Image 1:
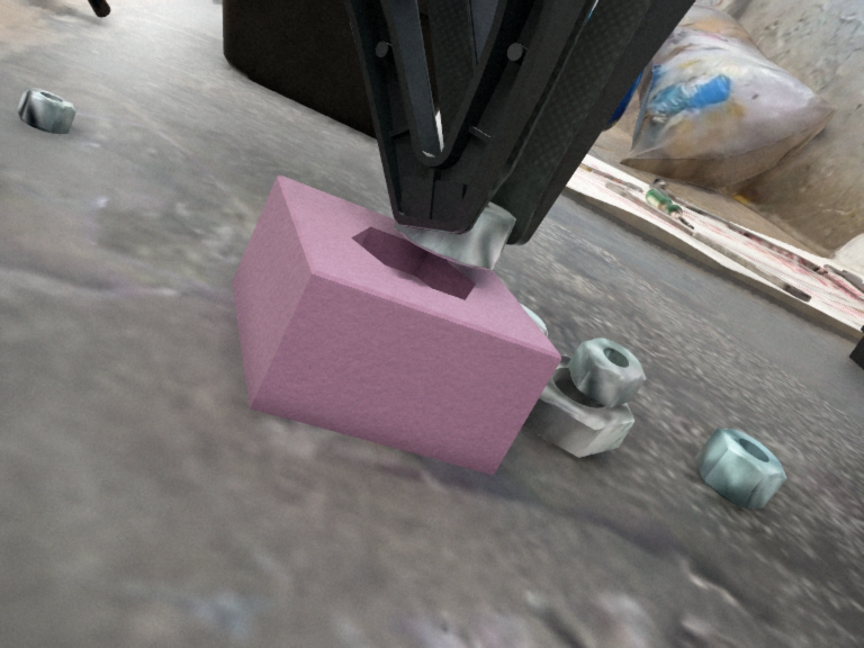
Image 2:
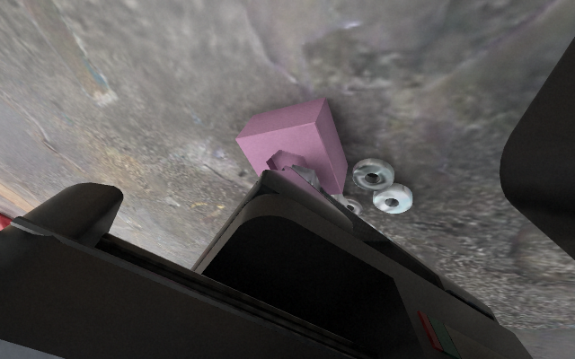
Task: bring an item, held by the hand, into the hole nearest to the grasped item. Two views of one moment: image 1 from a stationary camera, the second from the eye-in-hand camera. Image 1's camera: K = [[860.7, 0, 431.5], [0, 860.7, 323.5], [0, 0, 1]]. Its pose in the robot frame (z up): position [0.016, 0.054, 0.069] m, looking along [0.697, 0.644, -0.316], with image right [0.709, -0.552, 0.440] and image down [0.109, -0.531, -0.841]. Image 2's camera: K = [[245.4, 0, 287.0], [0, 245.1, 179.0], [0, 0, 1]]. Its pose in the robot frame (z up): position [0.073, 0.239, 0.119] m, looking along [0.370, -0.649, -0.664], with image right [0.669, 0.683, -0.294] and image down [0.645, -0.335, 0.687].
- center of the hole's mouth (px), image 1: (415, 261)
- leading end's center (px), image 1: (445, 248)
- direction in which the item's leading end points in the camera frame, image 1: [-0.37, 0.89, 0.27]
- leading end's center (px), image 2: (300, 180)
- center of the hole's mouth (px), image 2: (288, 168)
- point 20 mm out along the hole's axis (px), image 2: (276, 196)
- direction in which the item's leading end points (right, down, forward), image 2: [0.25, -0.64, 0.73]
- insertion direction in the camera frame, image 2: [0.29, -0.69, 0.66]
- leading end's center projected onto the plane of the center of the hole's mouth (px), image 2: (302, 176)
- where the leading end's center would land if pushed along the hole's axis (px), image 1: (439, 261)

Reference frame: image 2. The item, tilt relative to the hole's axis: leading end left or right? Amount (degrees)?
1° left

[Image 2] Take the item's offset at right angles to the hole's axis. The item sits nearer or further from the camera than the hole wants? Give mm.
Further, 1.8 mm.

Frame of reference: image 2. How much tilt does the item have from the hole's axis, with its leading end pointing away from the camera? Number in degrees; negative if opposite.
5

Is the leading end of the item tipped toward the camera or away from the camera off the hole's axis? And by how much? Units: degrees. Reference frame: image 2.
5° away

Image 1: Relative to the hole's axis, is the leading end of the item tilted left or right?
right

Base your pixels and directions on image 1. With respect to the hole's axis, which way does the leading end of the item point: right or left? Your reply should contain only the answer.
right
